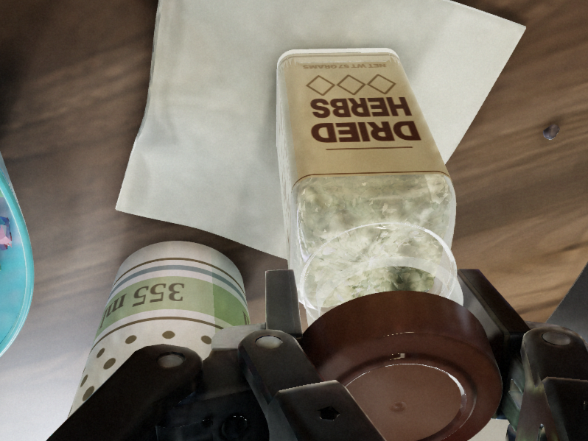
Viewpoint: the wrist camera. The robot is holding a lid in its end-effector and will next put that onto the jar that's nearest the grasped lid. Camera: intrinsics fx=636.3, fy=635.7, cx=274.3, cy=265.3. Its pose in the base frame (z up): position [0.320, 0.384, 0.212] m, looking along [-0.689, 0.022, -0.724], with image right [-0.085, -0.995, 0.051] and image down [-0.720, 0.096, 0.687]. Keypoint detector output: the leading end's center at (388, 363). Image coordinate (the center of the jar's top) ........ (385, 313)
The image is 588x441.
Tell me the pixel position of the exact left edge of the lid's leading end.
(293, 381)
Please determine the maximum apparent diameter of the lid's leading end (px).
199 px
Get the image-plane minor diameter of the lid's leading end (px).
132 px
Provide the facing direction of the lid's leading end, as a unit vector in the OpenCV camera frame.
[-0.02, -0.63, 0.78]
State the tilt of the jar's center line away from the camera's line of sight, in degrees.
49.3°
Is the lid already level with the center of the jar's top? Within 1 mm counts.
no
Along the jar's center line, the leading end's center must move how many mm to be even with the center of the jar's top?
13.9 mm
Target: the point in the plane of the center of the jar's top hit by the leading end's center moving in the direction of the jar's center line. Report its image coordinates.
(378, 317)
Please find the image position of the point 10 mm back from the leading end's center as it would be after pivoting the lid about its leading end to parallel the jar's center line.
(397, 399)
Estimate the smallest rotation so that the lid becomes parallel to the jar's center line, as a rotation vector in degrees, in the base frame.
[1, -5, 0]
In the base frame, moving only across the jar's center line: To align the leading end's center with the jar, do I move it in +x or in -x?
+x
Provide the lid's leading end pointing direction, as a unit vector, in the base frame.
[-0.08, -0.02, -1.00]
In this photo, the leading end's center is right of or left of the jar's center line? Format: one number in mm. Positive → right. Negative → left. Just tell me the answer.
-1.8
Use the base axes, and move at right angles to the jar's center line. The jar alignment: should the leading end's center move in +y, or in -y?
-y
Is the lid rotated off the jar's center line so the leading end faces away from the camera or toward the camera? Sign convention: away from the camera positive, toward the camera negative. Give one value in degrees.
+5.0
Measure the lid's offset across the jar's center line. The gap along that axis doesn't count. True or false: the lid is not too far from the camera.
False
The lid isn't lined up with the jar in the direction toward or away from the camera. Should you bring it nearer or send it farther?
Nearer
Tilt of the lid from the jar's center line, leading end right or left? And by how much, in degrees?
right, 0.5°
